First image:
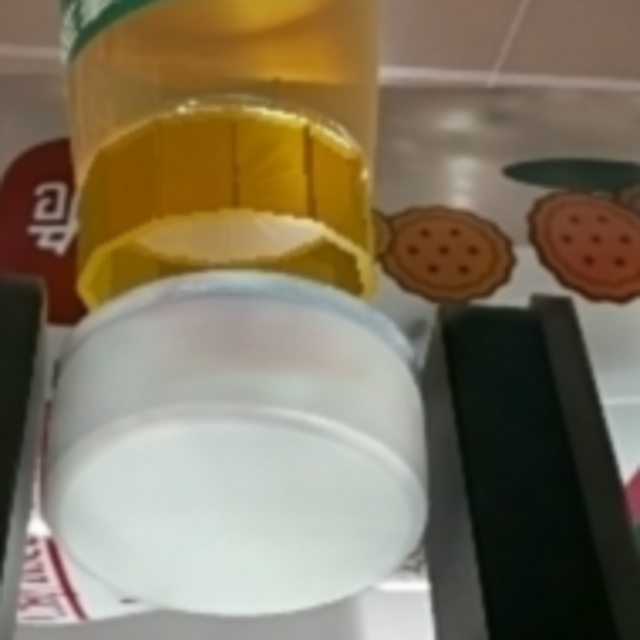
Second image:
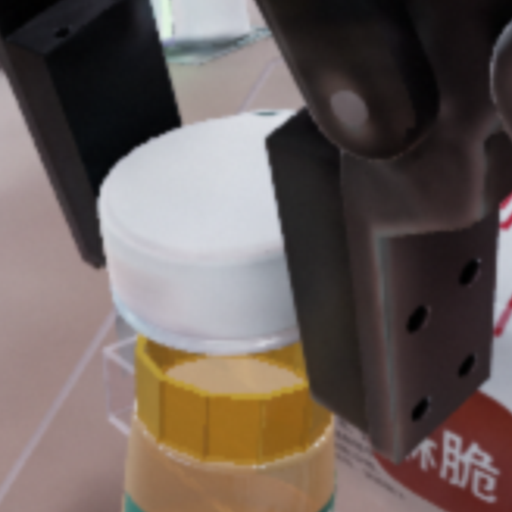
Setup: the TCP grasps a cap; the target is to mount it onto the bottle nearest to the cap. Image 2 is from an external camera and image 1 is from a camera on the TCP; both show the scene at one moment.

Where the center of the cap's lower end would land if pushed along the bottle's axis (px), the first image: [234, 288]
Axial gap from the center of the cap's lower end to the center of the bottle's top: 1.23 cm
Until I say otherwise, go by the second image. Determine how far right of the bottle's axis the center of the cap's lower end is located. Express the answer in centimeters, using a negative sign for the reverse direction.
-0.07
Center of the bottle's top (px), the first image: [227, 289]
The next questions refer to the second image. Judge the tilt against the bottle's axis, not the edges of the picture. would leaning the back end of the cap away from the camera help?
yes
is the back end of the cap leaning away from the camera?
no
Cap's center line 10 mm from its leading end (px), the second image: [231, 218]
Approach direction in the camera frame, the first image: [-0.03, -0.88, 0.48]
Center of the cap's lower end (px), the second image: [235, 273]
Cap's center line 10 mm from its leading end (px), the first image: [235, 467]
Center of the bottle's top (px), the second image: [235, 341]
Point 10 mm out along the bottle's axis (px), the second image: [239, 287]
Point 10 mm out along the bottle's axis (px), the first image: [229, 370]
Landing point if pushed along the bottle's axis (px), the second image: [231, 340]
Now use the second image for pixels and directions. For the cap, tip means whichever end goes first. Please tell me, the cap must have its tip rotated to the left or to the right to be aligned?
To the left.
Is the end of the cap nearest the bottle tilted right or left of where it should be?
right
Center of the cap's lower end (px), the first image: [237, 389]
